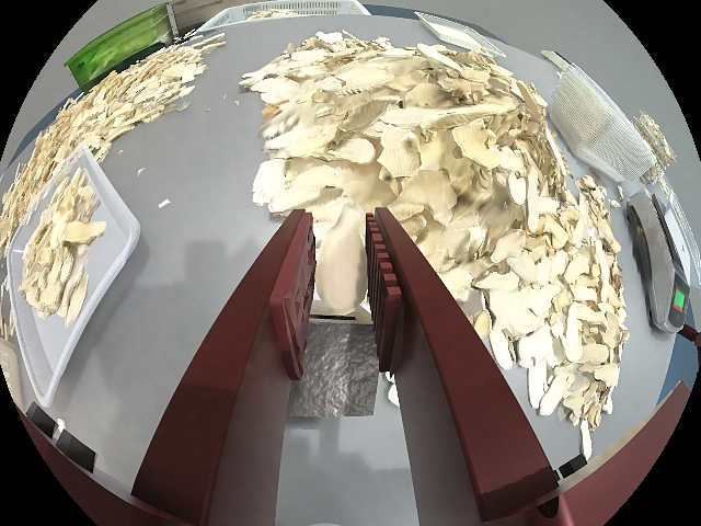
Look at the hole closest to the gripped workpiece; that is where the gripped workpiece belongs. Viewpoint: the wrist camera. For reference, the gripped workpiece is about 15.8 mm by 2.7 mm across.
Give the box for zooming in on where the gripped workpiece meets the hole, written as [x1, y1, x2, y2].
[230, 160, 430, 360]
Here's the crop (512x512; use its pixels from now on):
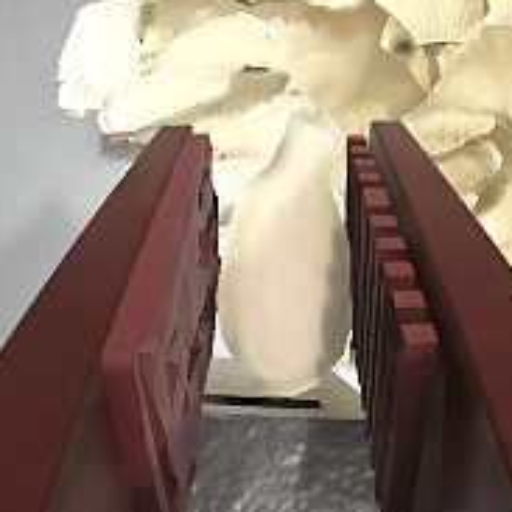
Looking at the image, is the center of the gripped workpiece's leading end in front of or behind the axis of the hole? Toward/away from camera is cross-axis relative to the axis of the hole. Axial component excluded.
In front
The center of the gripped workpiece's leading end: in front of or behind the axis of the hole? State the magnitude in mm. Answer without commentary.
In front, 5.8 mm
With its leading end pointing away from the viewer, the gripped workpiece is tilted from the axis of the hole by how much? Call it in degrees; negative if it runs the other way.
-13
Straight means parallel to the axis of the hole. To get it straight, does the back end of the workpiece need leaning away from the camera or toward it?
Toward the camera
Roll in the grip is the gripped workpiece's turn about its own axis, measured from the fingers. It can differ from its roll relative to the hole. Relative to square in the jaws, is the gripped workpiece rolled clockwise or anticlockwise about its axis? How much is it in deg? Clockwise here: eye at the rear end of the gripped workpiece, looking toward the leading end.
Anticlockwise, 7°
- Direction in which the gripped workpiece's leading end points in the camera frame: [-0.10, 0.97, -0.23]
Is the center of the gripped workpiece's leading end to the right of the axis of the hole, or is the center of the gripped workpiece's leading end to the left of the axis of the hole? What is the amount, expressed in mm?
Right, 3.5 mm
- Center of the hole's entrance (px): (248, 401)
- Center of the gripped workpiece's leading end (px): (279, 395)
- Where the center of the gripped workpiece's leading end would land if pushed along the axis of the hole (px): (277, 415)
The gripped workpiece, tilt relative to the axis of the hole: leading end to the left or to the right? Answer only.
Left
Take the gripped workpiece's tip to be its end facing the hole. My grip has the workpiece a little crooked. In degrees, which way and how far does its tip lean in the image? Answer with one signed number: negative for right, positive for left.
2°
